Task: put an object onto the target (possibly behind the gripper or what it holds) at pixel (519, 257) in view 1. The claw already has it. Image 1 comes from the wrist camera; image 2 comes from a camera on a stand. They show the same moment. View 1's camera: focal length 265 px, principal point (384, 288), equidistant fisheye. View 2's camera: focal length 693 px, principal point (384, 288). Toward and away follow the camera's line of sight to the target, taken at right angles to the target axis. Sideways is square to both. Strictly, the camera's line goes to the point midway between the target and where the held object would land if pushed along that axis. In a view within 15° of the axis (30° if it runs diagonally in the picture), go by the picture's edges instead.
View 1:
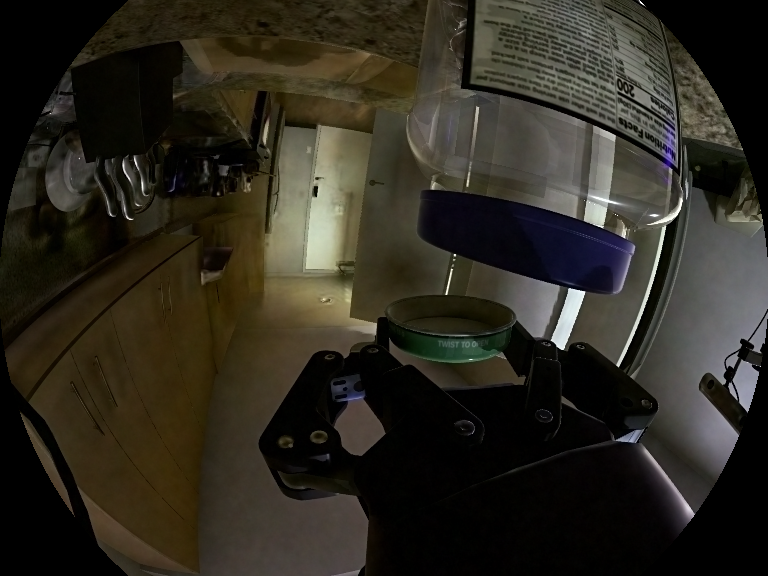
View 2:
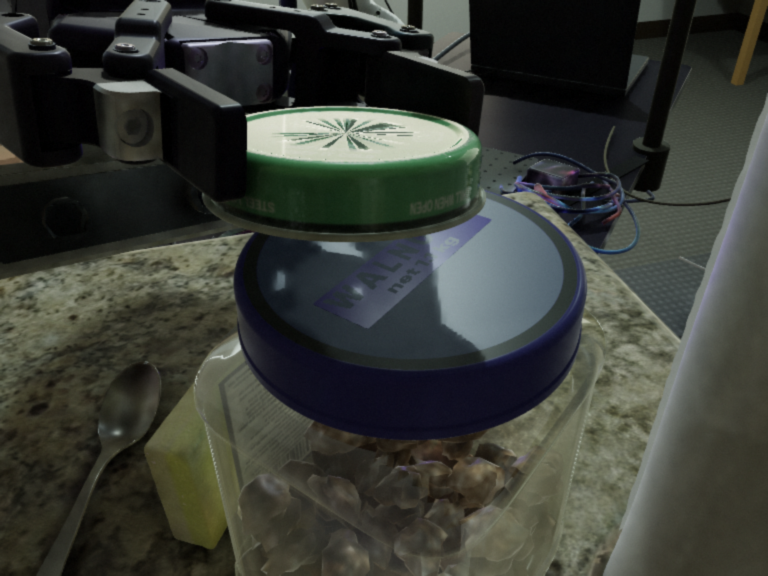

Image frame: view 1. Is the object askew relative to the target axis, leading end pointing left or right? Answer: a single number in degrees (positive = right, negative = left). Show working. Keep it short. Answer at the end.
Leading end at (450, 309)
10 mm back along its center line: (449, 325)
If it were straight, that would be at (446, 324)
The difference has a component of 3.2 px right
At about 1.72 px/mm, that's 3.2 / 1.72 = 1.9 mm
Its back end leans asin(1.9 / 10) = 11° that way, so its leading end points left
So: -11
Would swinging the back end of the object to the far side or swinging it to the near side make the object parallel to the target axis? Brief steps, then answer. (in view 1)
Leading end at (450, 309)
10 mm back along its center line: (449, 325)
If it were straight, that would be at (446, 324)
The difference has a component of 0.4 px to the near side
At about 0.73 px/mm, that's 0.4 / 0.73 = 0.5 mm
Its back end leans asin(0.5 / 10) = 3° that way, so its leading end points to the far side
So: Far side
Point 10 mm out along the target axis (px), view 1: (515, 274)
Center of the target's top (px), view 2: (409, 257)
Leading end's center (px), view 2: (345, 192)
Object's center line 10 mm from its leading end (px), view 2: (345, 155)
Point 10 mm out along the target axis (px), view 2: (409, 230)
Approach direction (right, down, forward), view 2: [0.01, 0.81, 0.59]
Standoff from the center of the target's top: 37.1 mm
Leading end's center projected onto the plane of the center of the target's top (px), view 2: (350, 302)
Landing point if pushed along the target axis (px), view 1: (465, 244)
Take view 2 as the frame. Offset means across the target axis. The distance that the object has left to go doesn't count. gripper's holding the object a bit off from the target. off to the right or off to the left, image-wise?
to the left
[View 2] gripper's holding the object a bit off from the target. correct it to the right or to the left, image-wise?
to the right
